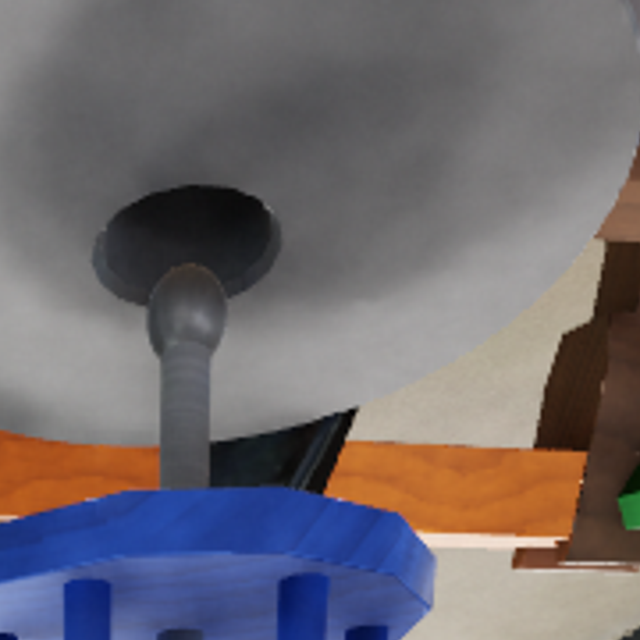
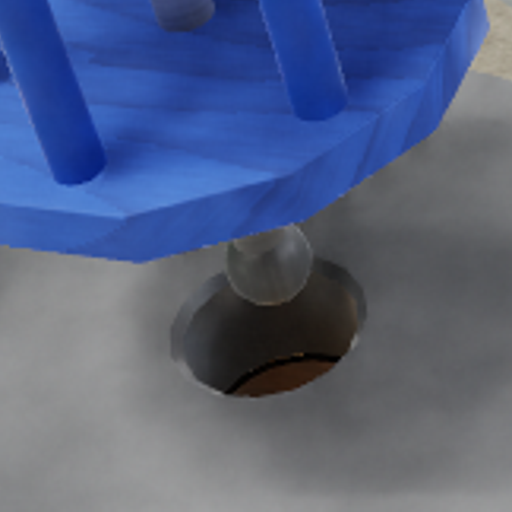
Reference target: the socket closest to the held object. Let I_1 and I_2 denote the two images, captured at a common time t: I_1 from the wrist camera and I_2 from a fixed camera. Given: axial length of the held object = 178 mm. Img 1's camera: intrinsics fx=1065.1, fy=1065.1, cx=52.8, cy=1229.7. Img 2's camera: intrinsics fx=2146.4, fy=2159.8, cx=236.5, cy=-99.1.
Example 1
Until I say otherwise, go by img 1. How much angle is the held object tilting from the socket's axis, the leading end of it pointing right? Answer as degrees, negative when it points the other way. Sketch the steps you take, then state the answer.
Leading end at [187, 269]
20 mm back along its center line: [183, 504]
If it were straight, that would be at [185, 501]
The difference has a component of 2.5 px left
At about 9.87 px/mm, that's 2.5 / 9.87 = 0.3 mm
Its rear end leans asin(0.3 / 20) = 1° that way, so its leading end points right
Answer: 1
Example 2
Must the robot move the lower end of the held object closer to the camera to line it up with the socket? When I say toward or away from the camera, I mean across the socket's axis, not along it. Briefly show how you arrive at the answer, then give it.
Img 1: leading end at [187, 269], socket at [186, 252]
Img 2: leading end at [278, 292], socket at [267, 324]
Let g be the gap along the axis, d the offset away from img 1's camera, and s the offset to the right in img 1
s ≈ 0.2 mm
In img 1 it looks 1.3 mm out along the axis: 0.87 g + 0.49 d = 1.3
In img 2 it looks 1.8 mm across the axis (right is positive): -0.87 d + 0.49 s = 1.8
Solving: g = 2.6 mm, d = -2.0 mm
Answer: no
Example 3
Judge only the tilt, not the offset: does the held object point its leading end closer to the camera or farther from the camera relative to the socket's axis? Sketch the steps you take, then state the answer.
If it were straight, the held object would be seen about 61° from end-on
It's seen about 64° from end-on
Its rear end leans 64 - 61 = 3° farther from the camera, so its leading end points closer to the camera
Answer: closer
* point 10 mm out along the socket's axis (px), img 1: [185, 369]
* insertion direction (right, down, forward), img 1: [-0.02, -0.97, -0.23]
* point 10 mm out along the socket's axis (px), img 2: [244, 241]
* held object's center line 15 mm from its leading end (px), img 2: [237, 168]
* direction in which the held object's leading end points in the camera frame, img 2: [0.25, 0.82, 0.51]
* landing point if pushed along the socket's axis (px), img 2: [284, 313]
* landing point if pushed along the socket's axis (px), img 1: [188, 239]
